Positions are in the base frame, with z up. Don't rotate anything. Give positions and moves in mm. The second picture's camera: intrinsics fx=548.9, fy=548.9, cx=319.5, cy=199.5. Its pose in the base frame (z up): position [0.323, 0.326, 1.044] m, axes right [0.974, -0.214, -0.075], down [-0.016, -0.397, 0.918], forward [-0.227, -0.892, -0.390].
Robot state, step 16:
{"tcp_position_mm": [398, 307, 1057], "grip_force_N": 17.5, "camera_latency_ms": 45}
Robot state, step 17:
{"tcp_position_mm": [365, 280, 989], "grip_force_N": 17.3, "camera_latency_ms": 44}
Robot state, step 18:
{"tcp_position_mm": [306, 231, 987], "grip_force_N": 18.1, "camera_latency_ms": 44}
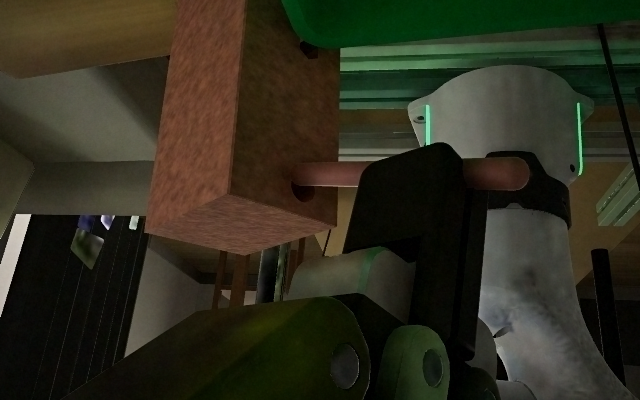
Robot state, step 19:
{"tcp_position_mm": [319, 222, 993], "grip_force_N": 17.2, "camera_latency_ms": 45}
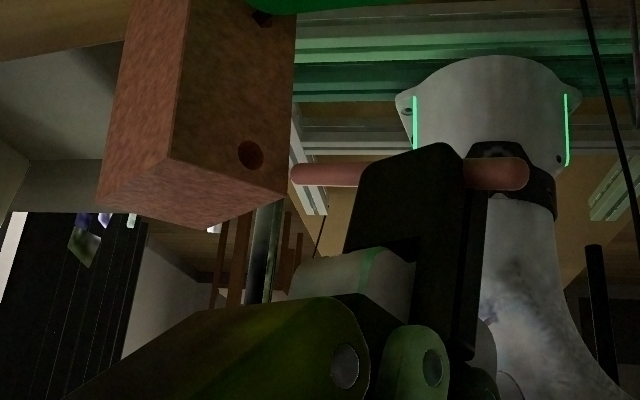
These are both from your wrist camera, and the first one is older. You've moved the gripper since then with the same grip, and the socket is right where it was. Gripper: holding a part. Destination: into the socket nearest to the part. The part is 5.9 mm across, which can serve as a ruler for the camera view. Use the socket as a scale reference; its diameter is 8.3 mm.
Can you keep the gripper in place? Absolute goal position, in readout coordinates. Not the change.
[319, 222, 993]
